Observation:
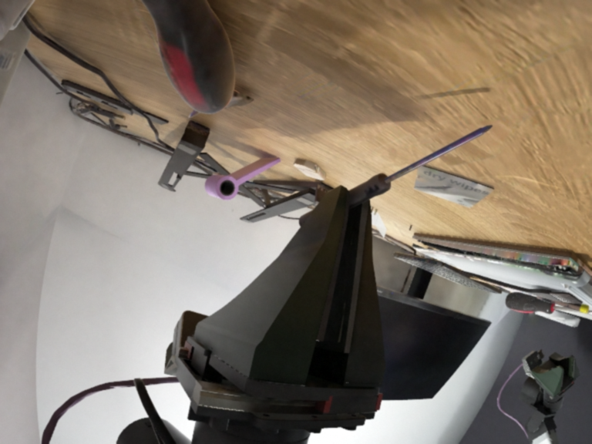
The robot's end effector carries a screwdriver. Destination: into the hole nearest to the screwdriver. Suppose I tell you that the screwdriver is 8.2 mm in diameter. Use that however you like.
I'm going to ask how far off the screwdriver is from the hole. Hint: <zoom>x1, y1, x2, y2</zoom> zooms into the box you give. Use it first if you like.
<zoom>190, 130, 320, 260</zoom>
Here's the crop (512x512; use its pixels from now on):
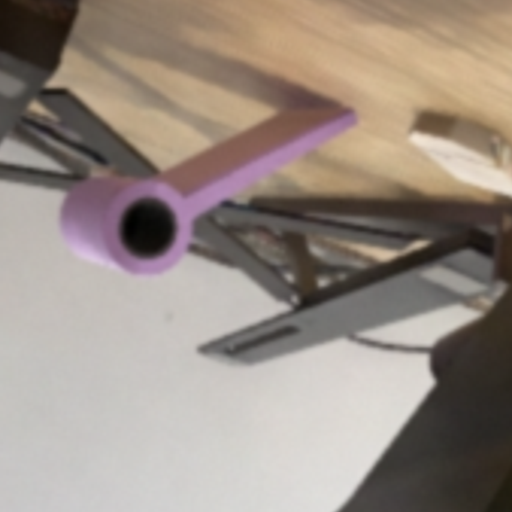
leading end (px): (451, 366)
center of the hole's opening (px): (148, 228)
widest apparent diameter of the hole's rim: 52 px
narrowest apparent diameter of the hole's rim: 48 px
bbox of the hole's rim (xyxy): [124, 202, 172, 254]
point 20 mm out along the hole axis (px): (178, 234)
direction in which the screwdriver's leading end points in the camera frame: [-0.53, 0.28, 0.80]
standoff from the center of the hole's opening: 12.7 cm
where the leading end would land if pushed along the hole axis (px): (143, 270)
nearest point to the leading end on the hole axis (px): (460, 294)
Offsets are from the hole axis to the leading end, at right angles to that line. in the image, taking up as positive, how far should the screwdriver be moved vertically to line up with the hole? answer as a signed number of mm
+10 mm
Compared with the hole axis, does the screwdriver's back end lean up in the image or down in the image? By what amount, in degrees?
Unclear from this view: somewhere between 67 degrees up and 6 degrees up. A closer look or another angle would help.
